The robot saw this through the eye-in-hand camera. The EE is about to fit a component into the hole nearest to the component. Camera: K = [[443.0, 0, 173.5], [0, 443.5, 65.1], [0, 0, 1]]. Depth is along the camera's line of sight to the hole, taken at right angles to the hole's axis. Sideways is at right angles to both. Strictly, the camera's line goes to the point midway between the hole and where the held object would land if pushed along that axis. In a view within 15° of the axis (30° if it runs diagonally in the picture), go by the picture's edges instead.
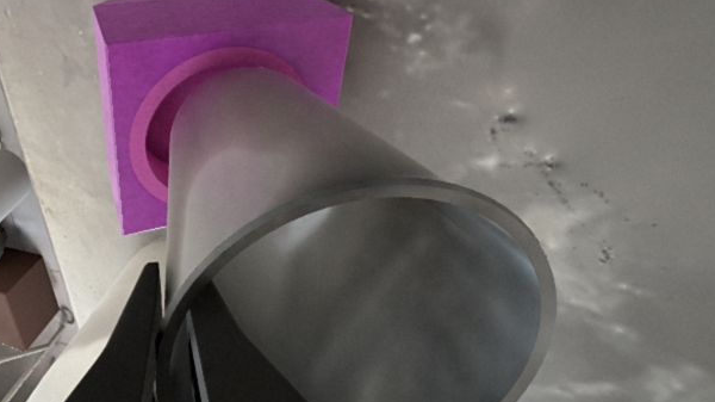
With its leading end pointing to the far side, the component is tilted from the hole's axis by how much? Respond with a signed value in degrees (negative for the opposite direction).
12
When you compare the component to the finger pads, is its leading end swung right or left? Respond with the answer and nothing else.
Left
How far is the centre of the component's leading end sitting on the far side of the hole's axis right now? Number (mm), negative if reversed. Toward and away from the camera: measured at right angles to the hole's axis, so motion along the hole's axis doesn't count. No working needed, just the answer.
-3
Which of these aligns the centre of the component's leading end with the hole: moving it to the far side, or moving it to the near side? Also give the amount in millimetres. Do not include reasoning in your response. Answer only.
3 mm to the far side
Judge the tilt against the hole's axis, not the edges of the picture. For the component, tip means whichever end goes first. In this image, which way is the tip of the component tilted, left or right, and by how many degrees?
Right, 5 degrees
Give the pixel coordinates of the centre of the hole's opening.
(223, 134)
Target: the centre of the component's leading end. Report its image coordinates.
(243, 133)
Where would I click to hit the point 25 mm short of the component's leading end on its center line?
(259, 166)
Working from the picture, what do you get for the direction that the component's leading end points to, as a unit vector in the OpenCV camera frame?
[-0.09, -0.31, 0.95]
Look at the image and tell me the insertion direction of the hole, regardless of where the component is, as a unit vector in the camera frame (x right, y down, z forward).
[-0.26, -0.42, 0.87]
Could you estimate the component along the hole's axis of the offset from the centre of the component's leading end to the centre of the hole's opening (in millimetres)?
10
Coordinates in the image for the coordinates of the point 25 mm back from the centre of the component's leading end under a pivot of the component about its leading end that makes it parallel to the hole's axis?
(270, 172)
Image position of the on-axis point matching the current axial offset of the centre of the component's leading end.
(231, 147)
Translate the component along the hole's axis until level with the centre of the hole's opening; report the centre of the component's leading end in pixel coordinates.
(233, 121)
